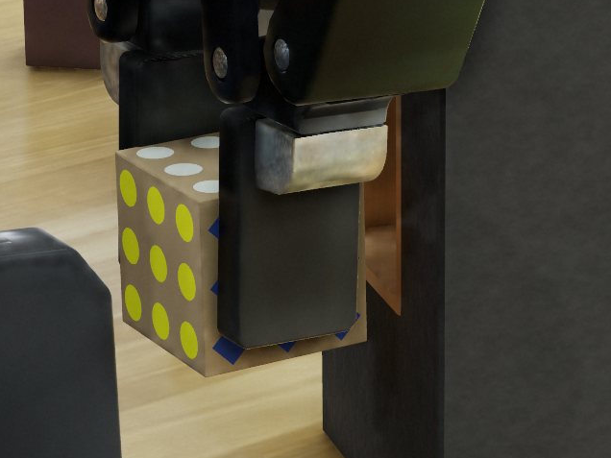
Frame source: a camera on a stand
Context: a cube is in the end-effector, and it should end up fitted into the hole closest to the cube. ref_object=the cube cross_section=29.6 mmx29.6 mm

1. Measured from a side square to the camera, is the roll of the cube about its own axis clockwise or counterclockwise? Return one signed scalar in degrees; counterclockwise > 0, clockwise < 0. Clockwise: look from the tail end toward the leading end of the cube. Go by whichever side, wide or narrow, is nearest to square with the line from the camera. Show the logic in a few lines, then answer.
Across its leading end, its midline runs from (319,143) to (323,314)
Square to the camera, that would run from (303,140) to (340,318)
So it's rolled about 22° clockwise
Answer: -22
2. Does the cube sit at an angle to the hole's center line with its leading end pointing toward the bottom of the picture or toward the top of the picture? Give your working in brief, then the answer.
Leading end at (321,229)
20 mm back along its center line: (212,252)
If it were straight, that would be at (202,241)
The difference has a component of 11.3 px toward the bottom of the picture
At about 6.26 px/mm, that's 11.3 / 6.26 = 1.8 mm
Its tail end leans asin(1.8 / 20) = 5° that way, so its leading end points toward the top of the picture
Answer: up
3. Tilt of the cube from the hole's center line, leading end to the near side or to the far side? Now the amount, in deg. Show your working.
If it were straight, the cube would be seen about 75° from end-on
It's seen about 63° from end-on
Its tail end leans 75 - 63 = 12° to the near side, so its leading end points to the far side
Answer: far side, 12°
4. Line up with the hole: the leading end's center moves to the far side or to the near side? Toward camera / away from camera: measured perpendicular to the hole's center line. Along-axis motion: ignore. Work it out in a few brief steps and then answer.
Leading end at (321,229), hole at (364,165)
Gap along the axis ≈ 10.5 mm
Pushed straight in, it lands at (383,223)
Its miss has a component of 13.1 px to the near side
Scale that way ≈ 1.71 px/mm
Offset = 13.1 / 1.71 = 7.7 mm
Answer: far side
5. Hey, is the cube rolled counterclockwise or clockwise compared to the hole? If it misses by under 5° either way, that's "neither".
neither
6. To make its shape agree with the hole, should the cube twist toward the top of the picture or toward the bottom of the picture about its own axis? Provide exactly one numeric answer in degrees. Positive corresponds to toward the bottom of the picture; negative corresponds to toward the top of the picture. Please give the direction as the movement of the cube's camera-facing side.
0
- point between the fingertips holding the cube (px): (230,298)
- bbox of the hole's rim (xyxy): [333, 36, 396, 298]
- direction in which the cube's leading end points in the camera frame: [0.85, -0.20, 0.49]
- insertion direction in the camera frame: [0.95, -0.11, 0.30]
